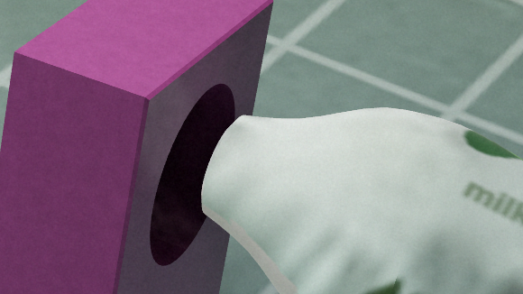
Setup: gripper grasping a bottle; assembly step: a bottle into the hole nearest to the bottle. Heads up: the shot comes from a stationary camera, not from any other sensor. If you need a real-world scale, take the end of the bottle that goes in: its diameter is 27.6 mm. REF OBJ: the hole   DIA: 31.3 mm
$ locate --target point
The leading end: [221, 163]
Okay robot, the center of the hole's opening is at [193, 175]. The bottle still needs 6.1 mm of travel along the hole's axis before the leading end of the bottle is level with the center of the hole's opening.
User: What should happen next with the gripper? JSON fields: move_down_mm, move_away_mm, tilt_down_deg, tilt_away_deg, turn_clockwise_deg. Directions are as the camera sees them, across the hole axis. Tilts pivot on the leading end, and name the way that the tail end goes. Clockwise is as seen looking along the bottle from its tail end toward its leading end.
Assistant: {"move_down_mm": 3.3, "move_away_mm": 7.5, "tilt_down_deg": -3, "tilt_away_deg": -3, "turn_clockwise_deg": 0}
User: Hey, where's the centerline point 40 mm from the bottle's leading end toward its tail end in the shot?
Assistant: [452, 257]
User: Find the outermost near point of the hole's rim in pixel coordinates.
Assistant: [164, 165]
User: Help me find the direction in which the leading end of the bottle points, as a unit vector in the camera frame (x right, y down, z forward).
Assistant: [-0.88, -0.36, 0.31]
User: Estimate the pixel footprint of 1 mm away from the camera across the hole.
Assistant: 1.9
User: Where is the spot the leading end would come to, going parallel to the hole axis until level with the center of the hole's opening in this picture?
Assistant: [186, 150]
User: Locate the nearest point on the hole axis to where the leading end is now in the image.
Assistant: [227, 187]
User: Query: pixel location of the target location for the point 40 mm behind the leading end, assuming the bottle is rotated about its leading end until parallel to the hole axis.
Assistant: [454, 245]
